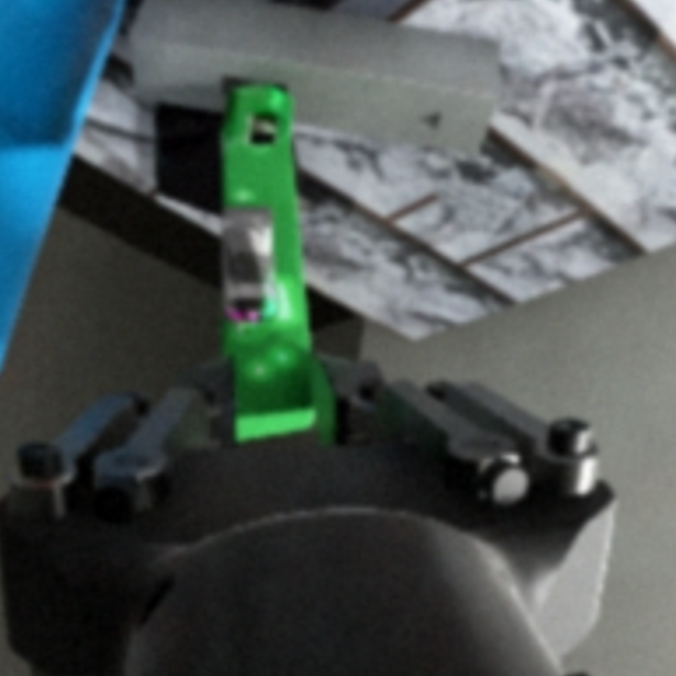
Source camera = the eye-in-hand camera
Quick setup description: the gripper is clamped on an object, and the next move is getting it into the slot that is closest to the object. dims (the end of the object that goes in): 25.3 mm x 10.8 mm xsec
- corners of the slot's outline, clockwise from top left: (219, 74), (287, 85), (285, 105), (220, 94)
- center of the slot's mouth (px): (253, 90)
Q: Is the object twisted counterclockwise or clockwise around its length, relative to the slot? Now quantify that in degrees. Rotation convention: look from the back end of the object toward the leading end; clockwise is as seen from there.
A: counterclockwise, 2 degrees
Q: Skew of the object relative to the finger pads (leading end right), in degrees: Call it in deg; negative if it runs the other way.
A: 2
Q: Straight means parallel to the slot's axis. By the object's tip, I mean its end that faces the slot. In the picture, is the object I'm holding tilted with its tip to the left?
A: Yes
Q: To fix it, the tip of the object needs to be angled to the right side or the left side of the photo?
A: It needs to be angled to the right side.
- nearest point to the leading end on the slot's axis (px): (251, 98)
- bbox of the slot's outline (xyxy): [219, 74, 287, 105]
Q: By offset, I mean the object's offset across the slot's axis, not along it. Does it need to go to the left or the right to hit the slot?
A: left
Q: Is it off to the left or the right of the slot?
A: right
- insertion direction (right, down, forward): [0.22, -0.80, 0.56]
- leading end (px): (257, 94)
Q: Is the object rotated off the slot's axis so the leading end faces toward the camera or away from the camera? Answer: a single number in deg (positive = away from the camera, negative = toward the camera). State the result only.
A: 16
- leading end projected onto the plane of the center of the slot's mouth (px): (259, 86)
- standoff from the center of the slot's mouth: 4.5 mm
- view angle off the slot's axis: 50 degrees
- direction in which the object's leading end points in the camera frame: [0.03, -0.64, 0.77]
